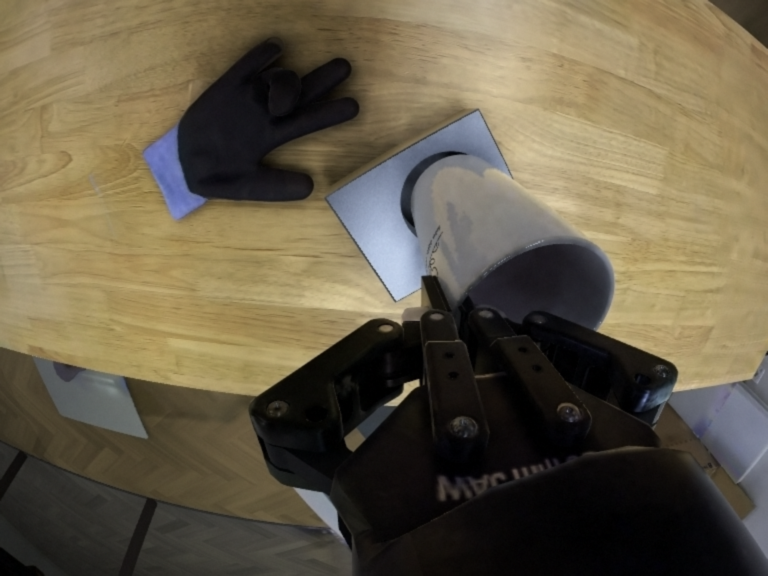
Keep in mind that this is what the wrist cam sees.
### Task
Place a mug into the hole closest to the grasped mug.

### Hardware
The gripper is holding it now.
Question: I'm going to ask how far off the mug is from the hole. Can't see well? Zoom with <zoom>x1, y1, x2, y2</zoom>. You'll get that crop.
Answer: <zoom>350, 90, 610, 350</zoom>
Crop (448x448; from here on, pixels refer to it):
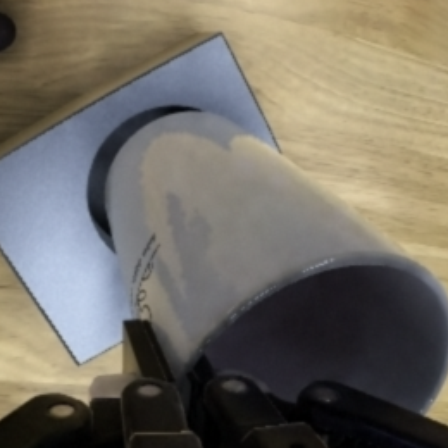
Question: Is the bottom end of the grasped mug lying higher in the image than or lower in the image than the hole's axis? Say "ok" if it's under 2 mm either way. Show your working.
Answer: Leading end at x=185, y=189, hole at x=173, y=191
Gap along the axis ≈ 6.9 mm
Pushed straight in, it lands at x=182, y=185
Its miss has a component of 6.6 px toward the top of the picture
Scale that way ≈ 2.31 px/mm
Offset = 6.6 / 2.31 = 2.9 mm
Answer: higher
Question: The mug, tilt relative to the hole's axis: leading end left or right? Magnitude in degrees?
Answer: 4 deg left
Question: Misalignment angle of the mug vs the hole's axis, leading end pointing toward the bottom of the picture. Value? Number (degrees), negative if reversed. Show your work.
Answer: Leading end at x=185, y=189
50 mm back along its center line: x=226, y=248
If it were straight, that would be at x=219, y=223
The difference has a component of 25.8 px toward the bottom of the picture
At about 2.8 px/mm, that's 25.8 / 2.8 = 9.2 mm
Its rear end leans asin(9.2 / 50) = 11° that way, so its leading end points toward the top of the picture
Answer: -11
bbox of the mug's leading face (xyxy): [104, 110, 262, 260]
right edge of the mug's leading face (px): x=261, y=189
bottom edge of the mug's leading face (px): x=176, y=260
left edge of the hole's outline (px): x=86, y=191
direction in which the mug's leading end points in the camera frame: [-0.12, -0.60, 0.79]
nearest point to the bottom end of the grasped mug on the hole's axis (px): x=176, y=195
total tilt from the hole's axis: 11 deg
